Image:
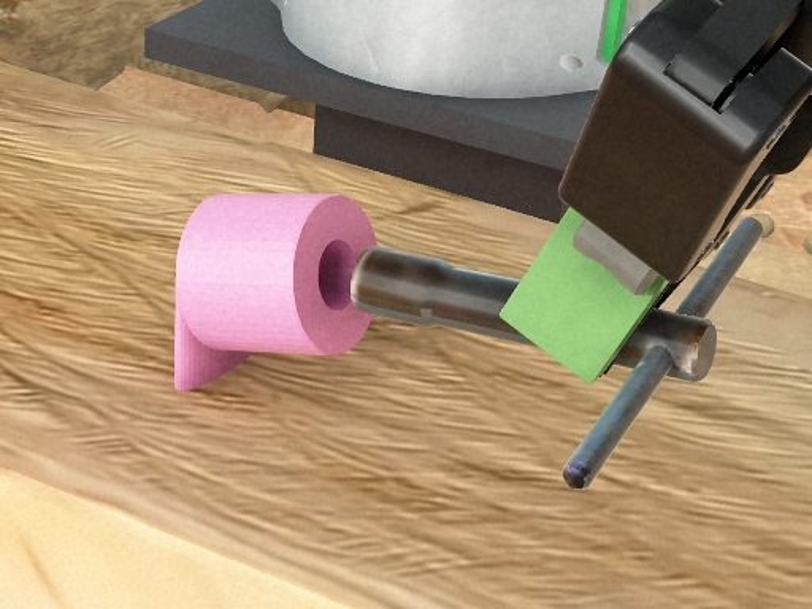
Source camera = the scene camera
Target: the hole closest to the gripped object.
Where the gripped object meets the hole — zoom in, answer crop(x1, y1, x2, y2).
crop(210, 100, 560, 450)
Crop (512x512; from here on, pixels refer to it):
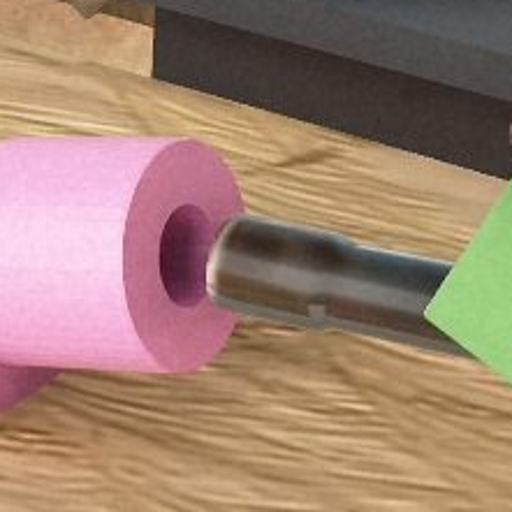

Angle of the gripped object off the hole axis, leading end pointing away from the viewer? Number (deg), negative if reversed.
-5

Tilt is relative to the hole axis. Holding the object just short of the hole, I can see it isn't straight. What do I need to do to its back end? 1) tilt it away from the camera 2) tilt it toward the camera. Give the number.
2

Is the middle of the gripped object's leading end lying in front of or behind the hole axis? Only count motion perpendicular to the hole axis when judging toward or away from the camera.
In front

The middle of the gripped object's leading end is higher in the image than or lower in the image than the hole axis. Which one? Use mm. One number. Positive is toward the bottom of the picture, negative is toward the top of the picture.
1

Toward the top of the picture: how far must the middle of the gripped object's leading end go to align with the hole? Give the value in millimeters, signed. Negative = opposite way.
1

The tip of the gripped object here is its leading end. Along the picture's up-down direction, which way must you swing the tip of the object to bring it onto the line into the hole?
Downward

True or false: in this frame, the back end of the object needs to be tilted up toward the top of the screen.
True

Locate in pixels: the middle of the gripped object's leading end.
(228, 260)

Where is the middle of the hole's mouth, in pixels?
(187, 255)

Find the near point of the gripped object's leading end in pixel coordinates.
(205, 261)

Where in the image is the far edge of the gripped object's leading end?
(251, 260)

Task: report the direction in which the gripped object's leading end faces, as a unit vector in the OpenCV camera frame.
[-0.88, -0.19, 0.43]

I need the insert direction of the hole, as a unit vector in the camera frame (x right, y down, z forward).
[-0.85, -0.03, 0.52]

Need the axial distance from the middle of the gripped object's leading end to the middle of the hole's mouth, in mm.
8 mm

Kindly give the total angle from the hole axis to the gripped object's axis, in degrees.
11°
